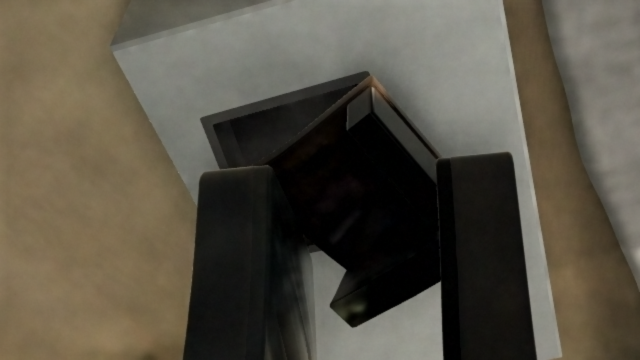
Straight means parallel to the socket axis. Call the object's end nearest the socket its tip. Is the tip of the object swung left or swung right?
It's swung right.
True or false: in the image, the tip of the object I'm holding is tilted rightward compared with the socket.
True
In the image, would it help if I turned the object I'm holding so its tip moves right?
No
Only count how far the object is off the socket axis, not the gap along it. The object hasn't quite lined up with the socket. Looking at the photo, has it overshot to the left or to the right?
It has overshot to the right.
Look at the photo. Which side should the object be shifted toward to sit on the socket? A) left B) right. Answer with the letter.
A
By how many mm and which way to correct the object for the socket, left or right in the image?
6.5 mm left
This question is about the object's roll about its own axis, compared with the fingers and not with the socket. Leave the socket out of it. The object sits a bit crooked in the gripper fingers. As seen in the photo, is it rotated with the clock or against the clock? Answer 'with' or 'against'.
against
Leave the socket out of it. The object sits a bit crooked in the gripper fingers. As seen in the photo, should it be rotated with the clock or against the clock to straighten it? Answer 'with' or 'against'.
with
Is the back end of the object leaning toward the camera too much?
Yes
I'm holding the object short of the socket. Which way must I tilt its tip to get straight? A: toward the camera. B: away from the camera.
A
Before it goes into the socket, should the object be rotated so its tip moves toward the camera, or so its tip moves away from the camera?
It should be rotated so its tip moves toward the camera.
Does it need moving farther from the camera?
Yes.
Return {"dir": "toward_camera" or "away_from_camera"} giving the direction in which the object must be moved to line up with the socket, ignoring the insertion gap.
{"dir": "away_from_camera"}
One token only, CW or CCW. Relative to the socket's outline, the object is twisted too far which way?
CCW
